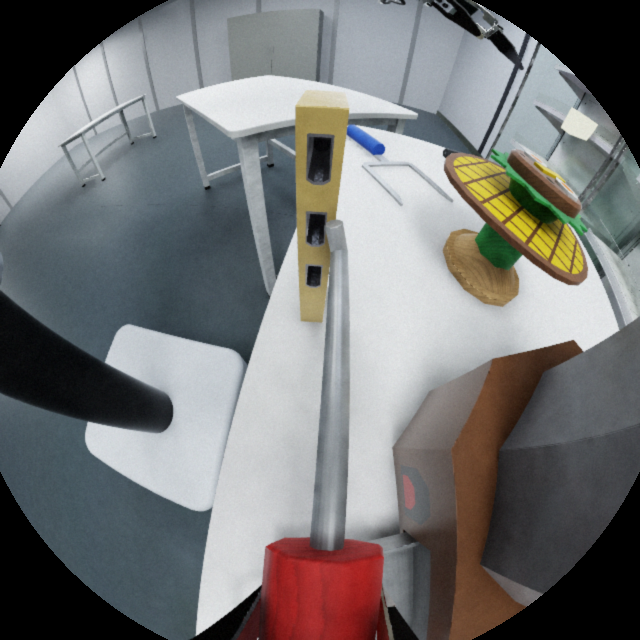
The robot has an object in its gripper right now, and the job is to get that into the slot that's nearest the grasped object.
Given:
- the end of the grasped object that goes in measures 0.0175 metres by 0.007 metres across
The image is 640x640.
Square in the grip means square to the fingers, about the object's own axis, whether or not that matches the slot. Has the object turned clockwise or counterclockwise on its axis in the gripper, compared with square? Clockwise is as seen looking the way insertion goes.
counterclockwise
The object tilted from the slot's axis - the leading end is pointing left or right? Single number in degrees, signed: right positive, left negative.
1
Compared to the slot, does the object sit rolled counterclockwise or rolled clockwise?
counterclockwise
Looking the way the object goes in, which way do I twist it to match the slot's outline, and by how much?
Clockwise, 15°
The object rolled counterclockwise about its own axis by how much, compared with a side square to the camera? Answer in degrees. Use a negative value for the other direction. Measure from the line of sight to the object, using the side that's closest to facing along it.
10
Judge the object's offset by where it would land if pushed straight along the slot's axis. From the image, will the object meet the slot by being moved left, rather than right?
Yes
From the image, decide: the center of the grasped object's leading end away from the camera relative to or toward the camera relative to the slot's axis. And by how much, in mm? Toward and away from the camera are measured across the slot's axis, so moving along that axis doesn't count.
toward, 0.8 mm
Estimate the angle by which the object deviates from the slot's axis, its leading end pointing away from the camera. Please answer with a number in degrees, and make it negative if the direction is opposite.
12
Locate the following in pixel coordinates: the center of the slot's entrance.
(315, 230)
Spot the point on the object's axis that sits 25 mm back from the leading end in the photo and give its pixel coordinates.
(336, 274)
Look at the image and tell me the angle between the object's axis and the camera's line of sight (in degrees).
31 deg
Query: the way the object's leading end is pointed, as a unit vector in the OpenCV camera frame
[0.07, -0.77, 0.64]
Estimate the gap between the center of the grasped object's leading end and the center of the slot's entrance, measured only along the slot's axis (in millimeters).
4.7 mm
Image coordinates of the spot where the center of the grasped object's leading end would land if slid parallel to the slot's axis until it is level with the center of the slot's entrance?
(337, 230)
